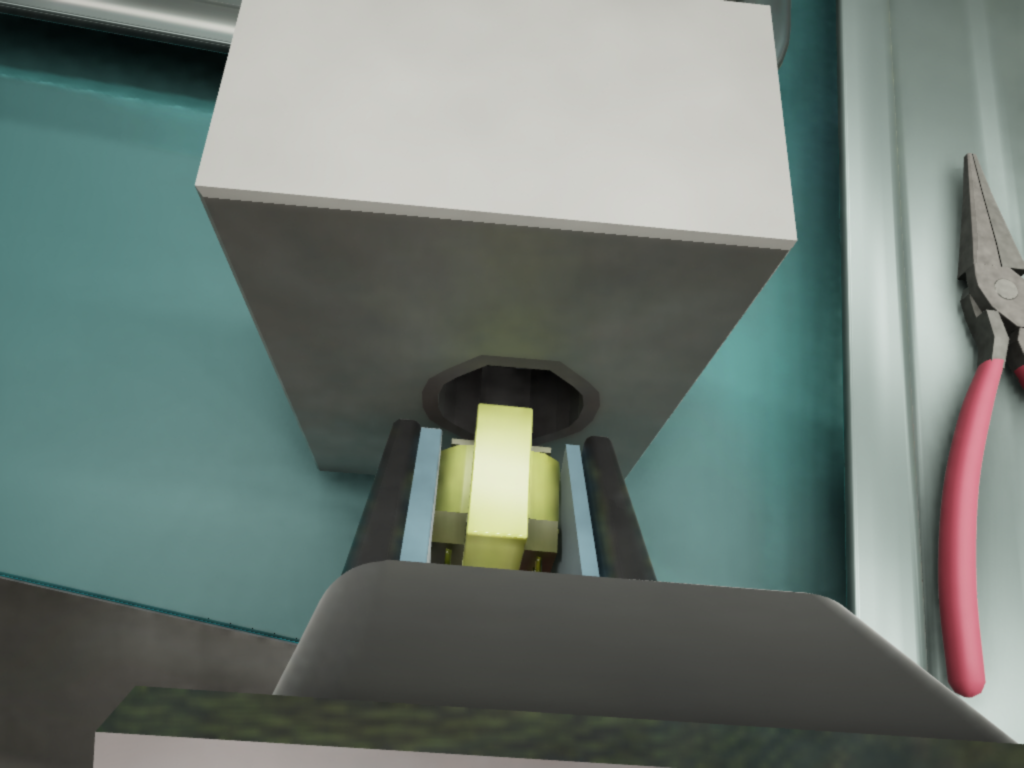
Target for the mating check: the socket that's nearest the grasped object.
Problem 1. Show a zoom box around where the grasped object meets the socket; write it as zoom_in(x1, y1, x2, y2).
zoom_in(410, 340, 730, 660)
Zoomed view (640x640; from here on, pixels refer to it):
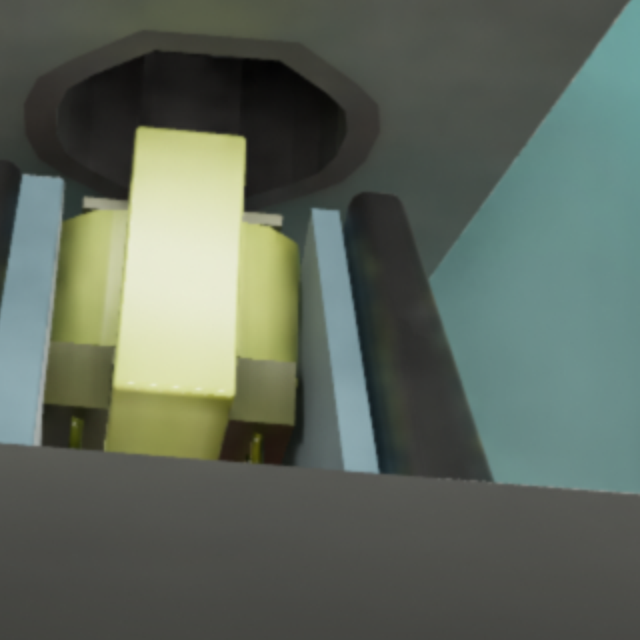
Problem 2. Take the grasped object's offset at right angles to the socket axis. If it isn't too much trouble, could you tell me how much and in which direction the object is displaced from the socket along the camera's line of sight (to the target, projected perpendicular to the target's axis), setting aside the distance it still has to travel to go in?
2.5 mm away from the camera
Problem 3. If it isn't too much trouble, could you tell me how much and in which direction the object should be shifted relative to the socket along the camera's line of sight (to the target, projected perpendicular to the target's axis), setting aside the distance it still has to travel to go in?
2.5 mm toward the camera
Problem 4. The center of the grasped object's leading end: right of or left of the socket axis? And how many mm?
Left, 1.4 mm
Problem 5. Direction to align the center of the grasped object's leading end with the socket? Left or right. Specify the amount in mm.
Right, 1.4 mm
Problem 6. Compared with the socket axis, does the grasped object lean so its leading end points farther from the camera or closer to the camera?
Farther
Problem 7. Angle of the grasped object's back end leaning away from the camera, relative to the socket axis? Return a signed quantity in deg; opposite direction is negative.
-10.5
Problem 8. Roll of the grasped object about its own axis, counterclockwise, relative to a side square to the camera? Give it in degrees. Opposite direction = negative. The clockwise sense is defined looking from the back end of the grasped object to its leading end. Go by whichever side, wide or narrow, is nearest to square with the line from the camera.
-2.6
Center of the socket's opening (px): [199, 133]
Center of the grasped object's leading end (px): [177, 216]
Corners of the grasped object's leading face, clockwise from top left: [136, 122], [246, 133], [212, 294], [118, 286]
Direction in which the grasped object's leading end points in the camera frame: [0.05, -0.82, 0.57]
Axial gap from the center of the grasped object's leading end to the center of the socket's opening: 6.1 mm
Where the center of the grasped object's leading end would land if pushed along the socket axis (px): [181, 144]
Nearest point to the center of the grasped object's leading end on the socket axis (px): [195, 206]
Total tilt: 10.5°
